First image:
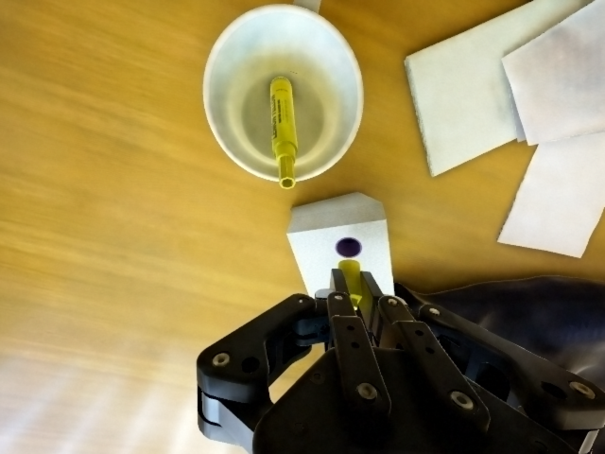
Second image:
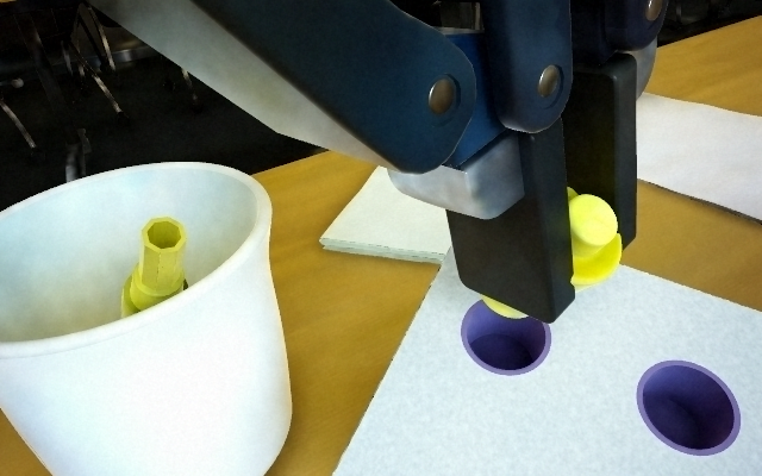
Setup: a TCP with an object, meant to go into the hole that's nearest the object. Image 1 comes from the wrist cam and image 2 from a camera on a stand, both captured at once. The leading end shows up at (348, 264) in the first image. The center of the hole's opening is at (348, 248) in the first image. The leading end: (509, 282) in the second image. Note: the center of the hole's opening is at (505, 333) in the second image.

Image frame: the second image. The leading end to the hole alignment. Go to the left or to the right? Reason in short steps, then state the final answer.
Leading end at (509, 282), hole at (505, 333)
Gap along the axis ≈ 21.8 mm
Pushed straight in, it lands at (499, 329)
Its miss has a component of 6.8 px to the left
Scale that way ≈ 4.26 px/mm
Offset = 6.8 / 4.26 = 1.6 mm
Answer: right
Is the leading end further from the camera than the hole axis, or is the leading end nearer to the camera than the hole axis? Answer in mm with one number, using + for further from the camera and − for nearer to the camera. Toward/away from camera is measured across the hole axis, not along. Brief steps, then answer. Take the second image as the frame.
The second image: leading end at (509, 282), hole at (505, 333)
The first image: leading end at (348, 264), hole at (348, 248)
Let g be the gap along the axis, d the offset away from the second image's camera, and s the offset to the right in the second image
s ≈ -1.6 mm
In the second image it looks 10.6 mm out along the axis: 0.46 g + 0.89 d + 0.01 s = 10.6
In the first image it looks 12.0 mm out along the axis: 0.61 g - 0.24 d + 0.75 s = 12.0
Solving: g = 21.9 mm, d = 0.6 mm
Answer: 0.6
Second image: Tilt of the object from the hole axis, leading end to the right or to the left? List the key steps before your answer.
Leading end at (509, 282)
30 mm back along its center line: (587, 222)
If it were straight, that would be at (529, 191)
The difference has a component of 63.2 px to the right
At about 6.12 px/mm, that's 63.2 / 6.12 = 10.3 mm
Its rear end leans asin(10.3 / 30) = 20° that way, so its leading end points to the left
Answer: left
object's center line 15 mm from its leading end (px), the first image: (349, 284)
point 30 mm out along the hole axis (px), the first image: (348, 274)
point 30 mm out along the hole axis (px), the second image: (521, 265)
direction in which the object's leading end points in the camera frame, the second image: [-0.24, 0.40, 0.88]
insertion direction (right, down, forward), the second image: [0.06, 0.58, 0.81]
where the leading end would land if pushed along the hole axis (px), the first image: (348, 246)
